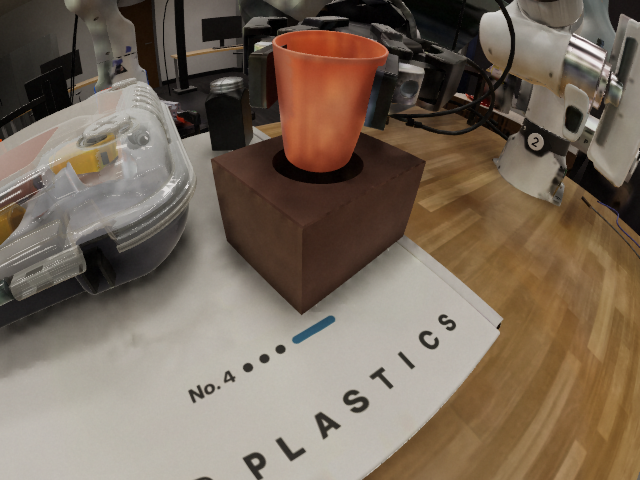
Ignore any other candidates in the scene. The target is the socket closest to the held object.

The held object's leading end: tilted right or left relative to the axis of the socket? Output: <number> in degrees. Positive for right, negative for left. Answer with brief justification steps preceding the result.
Leading end at [317, 152]
50 mm back along its center line: [330, 46]
If it were straight, that would be at [324, 42]
The difference has a component of 6.1 px right
At about 2.72 px/mm, that's 6.1 / 2.72 = 2.2 mm
Its tail end leans asin(2.2 / 50) = 3° that way, so its leading end points left
So: -3

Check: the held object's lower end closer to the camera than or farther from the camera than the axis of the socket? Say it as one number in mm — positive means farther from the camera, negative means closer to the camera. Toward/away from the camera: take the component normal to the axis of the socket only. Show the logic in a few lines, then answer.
Leading end at [317, 152], socket at [318, 160]
Gap along the axis ≈ 3.5 mm
Pushed straight in, it lands at [317, 159]
Its miss has a component of 0.8 px farther from the camera
Scale that way ≈ 0.96 px/mm
Offset = 0.8 / 0.96 = 0.8 mm
So: 0.8

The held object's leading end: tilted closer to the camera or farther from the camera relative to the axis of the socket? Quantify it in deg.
farther, 12°
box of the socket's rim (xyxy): [272, 142, 363, 183]
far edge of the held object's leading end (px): [319, 134]
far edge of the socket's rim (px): [319, 142]
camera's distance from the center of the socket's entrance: 13.0 cm
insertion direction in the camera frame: [-0.05, 0.73, 0.68]
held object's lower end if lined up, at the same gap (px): [318, 153]
